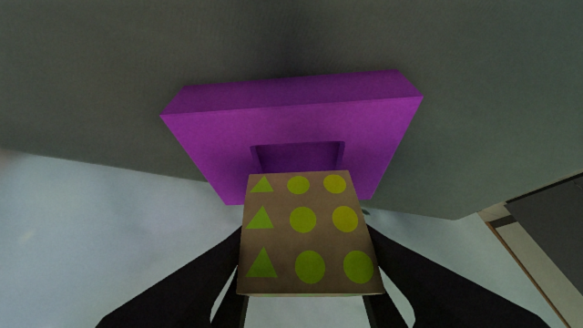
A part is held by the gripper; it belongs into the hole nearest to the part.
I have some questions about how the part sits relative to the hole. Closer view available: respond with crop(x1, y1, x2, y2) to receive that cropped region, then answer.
crop(180, 60, 430, 310)
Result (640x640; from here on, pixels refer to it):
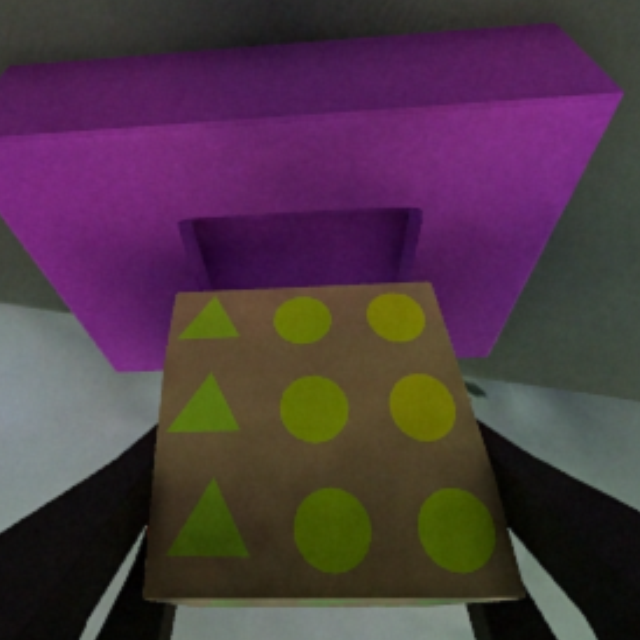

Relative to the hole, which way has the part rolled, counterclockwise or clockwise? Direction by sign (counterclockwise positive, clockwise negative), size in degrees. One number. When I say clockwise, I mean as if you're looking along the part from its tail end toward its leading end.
0

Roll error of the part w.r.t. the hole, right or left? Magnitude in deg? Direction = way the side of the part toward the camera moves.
0°

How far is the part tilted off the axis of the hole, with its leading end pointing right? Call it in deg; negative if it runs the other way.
0

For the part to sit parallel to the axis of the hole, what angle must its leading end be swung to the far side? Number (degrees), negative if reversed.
+3
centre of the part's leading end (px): (306, 346)
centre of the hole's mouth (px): (303, 289)
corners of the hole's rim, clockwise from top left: (173, 219), (425, 204), (397, 340), (219, 348)
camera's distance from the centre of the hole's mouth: 13.6 cm
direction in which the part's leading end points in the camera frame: [0.00, -0.79, 0.61]
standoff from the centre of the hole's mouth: 20 mm
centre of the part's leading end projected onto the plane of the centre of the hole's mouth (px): (304, 289)
